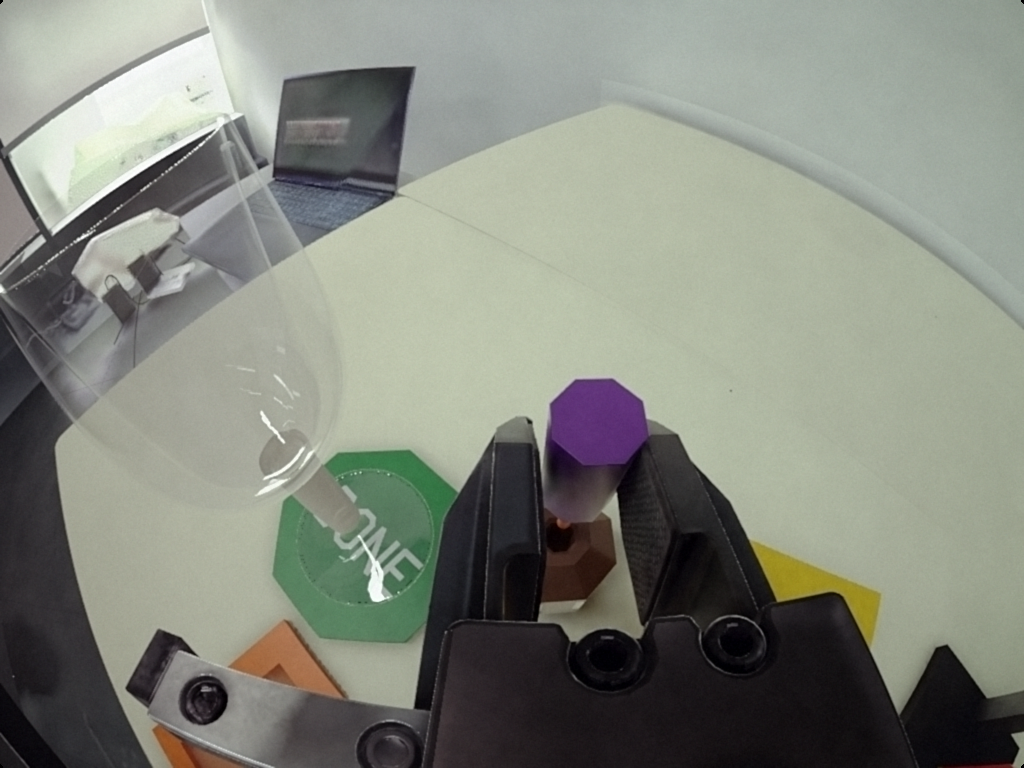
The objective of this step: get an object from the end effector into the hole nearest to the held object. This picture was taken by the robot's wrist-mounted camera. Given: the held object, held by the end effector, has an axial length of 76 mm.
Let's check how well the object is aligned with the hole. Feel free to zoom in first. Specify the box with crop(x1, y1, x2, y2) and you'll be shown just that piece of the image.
crop(510, 480, 620, 590)
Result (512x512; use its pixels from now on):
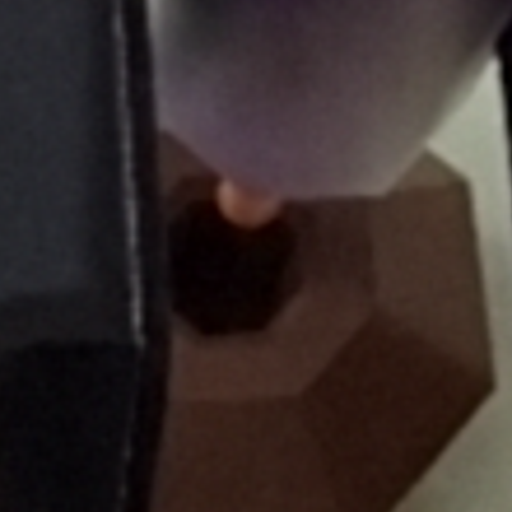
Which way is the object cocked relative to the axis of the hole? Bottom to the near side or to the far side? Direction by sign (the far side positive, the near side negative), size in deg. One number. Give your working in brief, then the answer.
Bottom at (248, 202)
30 mm back along its center line: (293, 78)
If it were straight, that would be at (287, 40)
The difference has a component of 35.1 px to the near side
At about 15.34 px/mm, that's 35.1 / 15.34 = 2.3 mm
Its tail end leans asin(2.3 / 30) = 4° that way, so its bottom points to the far side
Final answer: 4
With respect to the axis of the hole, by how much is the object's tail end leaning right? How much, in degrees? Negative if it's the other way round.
2
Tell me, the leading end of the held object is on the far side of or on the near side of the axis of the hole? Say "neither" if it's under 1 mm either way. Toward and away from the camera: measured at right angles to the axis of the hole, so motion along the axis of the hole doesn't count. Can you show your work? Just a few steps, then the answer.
Bottom at (248, 202), hole at (228, 259)
Gap along the axis ≈ 7.4 mm
Pushed straight in, it lands at (240, 233)
Its miss has a component of 28.0 px to the far side
Scale that way ≈ 12.38 px/mm
Offset = 28.0 / 12.38 = 2.3 mm
Final answer: far side
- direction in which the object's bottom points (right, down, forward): [0.02, 0.54, 0.84]
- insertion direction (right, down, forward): [0.03, 0.60, 0.80]
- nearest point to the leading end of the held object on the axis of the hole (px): (236, 229)
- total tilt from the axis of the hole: 5°
